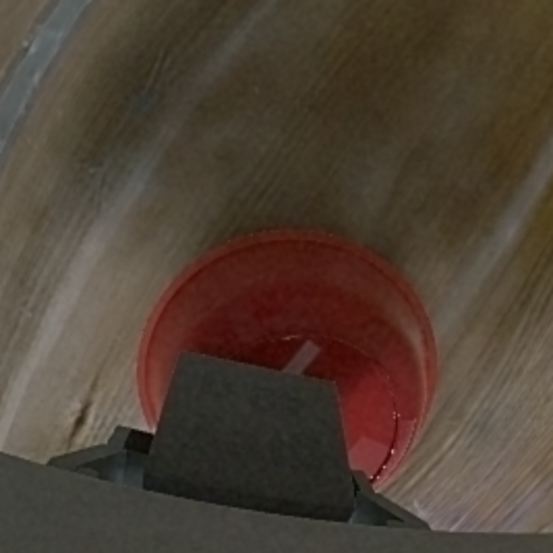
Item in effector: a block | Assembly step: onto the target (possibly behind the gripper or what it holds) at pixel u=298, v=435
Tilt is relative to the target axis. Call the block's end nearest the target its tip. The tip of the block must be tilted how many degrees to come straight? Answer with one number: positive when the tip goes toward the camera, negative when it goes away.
-14°

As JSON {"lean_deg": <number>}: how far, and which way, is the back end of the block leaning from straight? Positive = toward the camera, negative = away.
{"lean_deg": -14}
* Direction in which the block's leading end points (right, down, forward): [0.02, -0.52, 0.85]
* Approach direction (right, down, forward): [-0.01, -0.29, 0.96]

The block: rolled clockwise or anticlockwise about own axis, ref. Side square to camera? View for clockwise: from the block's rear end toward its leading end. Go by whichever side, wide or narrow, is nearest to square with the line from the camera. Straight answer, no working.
Clockwise
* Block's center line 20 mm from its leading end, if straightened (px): (241, 452)
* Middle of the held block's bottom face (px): (242, 423)

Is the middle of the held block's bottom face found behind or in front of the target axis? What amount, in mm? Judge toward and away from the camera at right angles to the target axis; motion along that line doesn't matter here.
19.9 mm in front

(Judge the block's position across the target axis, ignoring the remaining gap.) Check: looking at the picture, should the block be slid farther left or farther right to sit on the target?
Farther right
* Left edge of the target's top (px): (216, 440)
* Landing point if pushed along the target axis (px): (244, 396)
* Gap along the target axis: 23.0 mm
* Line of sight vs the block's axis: 43°
